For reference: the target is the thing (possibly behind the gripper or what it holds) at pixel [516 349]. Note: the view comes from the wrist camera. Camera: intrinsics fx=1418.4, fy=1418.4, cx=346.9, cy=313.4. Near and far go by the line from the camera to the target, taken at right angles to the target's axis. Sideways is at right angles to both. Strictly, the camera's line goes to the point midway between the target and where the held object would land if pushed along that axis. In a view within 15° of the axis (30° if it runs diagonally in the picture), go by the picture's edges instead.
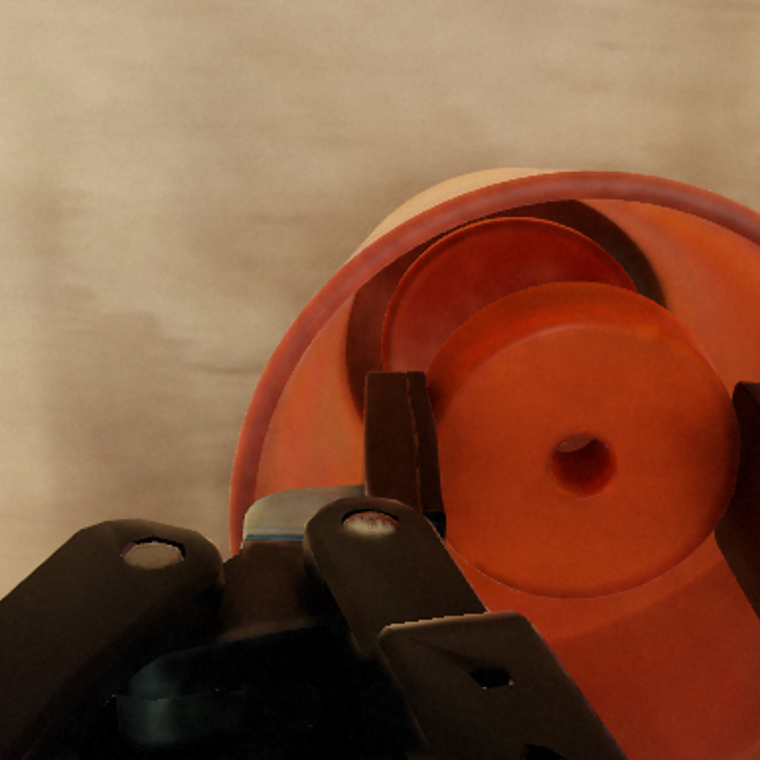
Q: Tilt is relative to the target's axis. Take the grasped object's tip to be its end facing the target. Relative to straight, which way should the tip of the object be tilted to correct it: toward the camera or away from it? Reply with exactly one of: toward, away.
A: away

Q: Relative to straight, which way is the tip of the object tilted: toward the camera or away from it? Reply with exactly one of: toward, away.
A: toward

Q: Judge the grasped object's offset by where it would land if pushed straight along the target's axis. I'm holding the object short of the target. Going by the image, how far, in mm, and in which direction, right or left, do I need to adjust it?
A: 2.8 mm, left

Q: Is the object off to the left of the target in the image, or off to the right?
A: It's off to the right.

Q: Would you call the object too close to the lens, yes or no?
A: No

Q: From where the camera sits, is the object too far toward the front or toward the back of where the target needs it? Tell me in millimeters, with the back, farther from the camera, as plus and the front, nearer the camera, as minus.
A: +3.3 mm
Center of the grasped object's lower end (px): (567, 424)
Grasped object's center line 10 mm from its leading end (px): (581, 462)
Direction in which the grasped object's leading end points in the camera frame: [-0.02, -0.36, 0.93]
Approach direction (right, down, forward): [0.03, -0.24, 0.97]
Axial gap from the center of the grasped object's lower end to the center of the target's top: 26.7 mm
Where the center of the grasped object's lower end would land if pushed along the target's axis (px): (543, 364)
